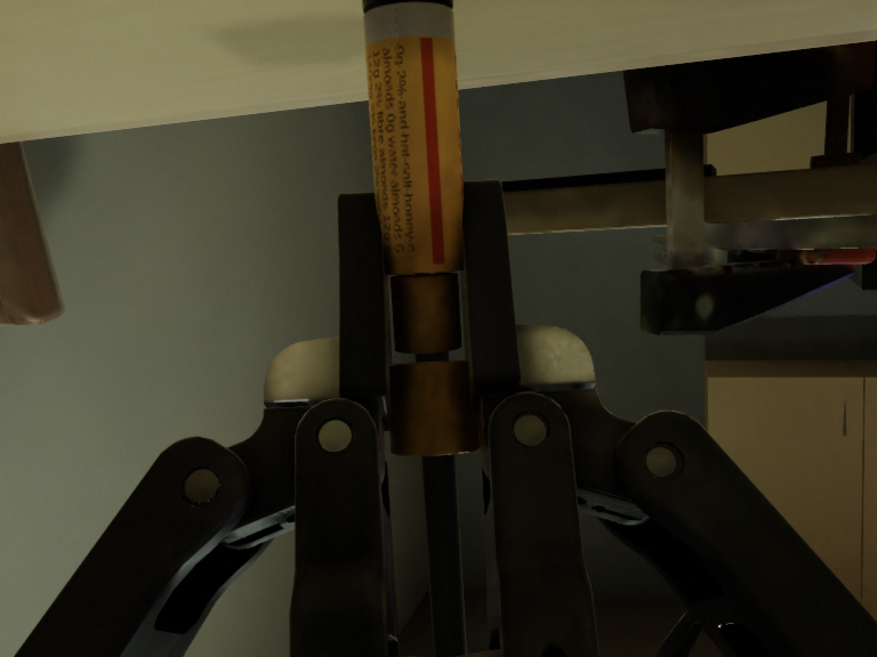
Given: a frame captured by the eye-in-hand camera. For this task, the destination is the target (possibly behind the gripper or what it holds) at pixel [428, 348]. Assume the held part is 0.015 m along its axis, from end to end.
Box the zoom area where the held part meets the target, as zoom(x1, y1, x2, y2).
zoom(350, 330, 500, 480)
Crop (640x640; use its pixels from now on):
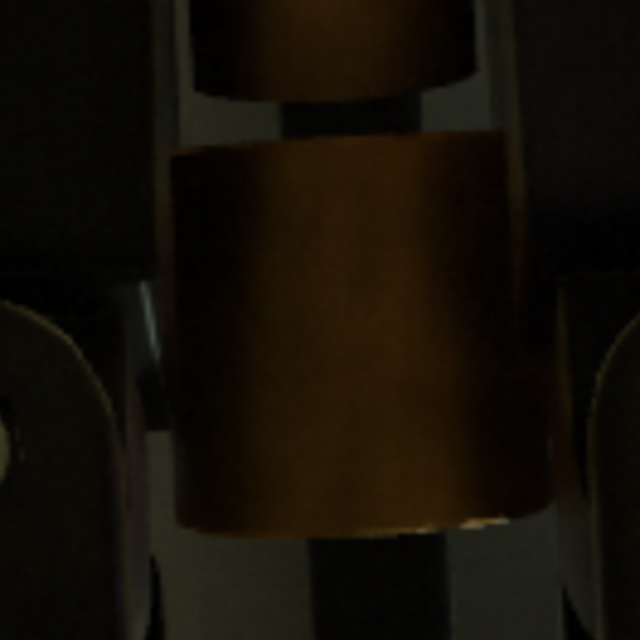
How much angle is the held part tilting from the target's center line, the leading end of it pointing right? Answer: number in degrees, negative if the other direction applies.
0
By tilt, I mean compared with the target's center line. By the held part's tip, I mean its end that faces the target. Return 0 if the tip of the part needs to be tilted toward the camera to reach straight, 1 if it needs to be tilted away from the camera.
0
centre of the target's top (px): (335, 78)
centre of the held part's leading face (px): (342, 140)
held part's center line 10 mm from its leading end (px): (356, 386)
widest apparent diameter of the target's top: 284 px
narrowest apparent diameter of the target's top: 43 px
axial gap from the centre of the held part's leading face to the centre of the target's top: 3 mm
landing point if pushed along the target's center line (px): (338, 79)
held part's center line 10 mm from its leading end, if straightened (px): (357, 379)
